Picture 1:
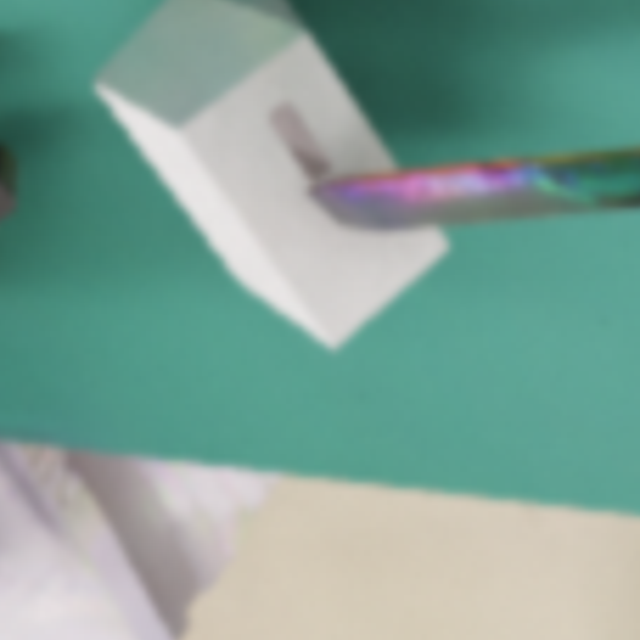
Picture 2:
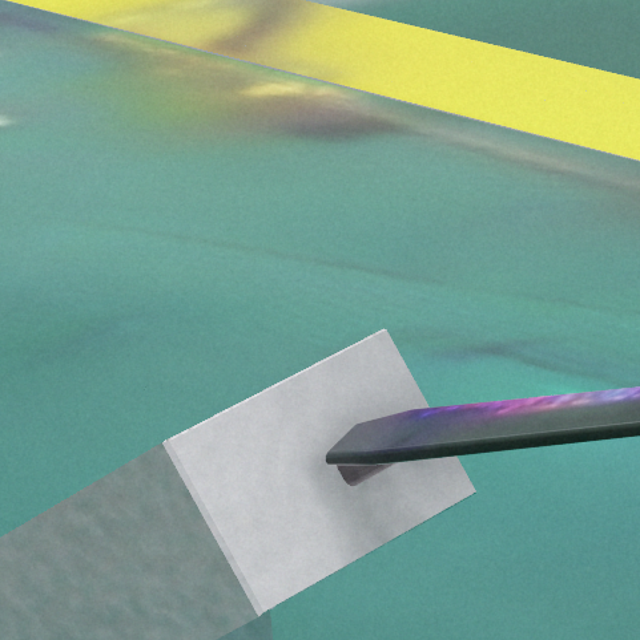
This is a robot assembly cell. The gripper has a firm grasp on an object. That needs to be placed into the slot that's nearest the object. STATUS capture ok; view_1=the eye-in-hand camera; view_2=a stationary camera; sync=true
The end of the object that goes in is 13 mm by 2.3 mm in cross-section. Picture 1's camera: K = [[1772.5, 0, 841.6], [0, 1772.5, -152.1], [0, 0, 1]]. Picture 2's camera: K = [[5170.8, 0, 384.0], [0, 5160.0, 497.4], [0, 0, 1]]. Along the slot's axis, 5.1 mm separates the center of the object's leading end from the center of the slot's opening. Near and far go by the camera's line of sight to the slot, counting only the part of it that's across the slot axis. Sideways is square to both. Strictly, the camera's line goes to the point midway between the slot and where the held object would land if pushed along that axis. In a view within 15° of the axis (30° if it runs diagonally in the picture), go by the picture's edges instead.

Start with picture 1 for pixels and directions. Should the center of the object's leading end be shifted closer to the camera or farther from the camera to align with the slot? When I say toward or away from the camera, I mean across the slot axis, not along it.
Closer
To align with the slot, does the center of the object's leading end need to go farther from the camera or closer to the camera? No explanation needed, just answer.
Closer
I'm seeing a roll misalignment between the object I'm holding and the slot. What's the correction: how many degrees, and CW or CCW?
10° CW
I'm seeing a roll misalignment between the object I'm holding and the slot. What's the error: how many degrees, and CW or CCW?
10° CCW
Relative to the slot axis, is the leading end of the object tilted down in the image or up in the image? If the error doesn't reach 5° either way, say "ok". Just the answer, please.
Down
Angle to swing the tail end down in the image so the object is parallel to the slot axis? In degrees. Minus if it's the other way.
+19
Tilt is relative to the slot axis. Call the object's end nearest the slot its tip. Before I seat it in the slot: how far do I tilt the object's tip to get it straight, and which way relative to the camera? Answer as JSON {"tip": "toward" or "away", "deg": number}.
{"tip": "away", "deg": 3}
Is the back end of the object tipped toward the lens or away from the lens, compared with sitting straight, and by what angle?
Away from the lens, 3°
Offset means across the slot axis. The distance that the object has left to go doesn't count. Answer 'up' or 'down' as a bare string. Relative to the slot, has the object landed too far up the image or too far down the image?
down
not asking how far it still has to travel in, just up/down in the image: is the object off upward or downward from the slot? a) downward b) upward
a
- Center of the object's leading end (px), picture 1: (327, 207)
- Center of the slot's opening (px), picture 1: (300, 142)
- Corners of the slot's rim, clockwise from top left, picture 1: (264, 116), (287, 98), (335, 168), (313, 186)
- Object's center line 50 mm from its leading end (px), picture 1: (533, 187)
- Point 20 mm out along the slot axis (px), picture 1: (351, 168)
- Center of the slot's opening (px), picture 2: (374, 456)
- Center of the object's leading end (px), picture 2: (343, 443)
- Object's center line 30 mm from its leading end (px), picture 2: (537, 423)
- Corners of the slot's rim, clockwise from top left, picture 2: (332, 459), (399, 423), (415, 453), (349, 489)
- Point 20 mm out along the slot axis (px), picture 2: (475, 399)
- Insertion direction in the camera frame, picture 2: [-0.66, 0.36, 0.66]
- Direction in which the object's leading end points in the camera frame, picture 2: [-0.82, 0.08, 0.56]
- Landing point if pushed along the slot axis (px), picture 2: (318, 458)
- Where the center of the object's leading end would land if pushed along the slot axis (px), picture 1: (315, 200)
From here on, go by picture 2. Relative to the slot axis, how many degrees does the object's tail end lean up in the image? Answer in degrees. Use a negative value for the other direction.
-19
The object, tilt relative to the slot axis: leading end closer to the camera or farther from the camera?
Closer
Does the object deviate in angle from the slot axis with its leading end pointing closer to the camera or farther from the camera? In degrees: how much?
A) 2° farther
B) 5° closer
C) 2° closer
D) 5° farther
B
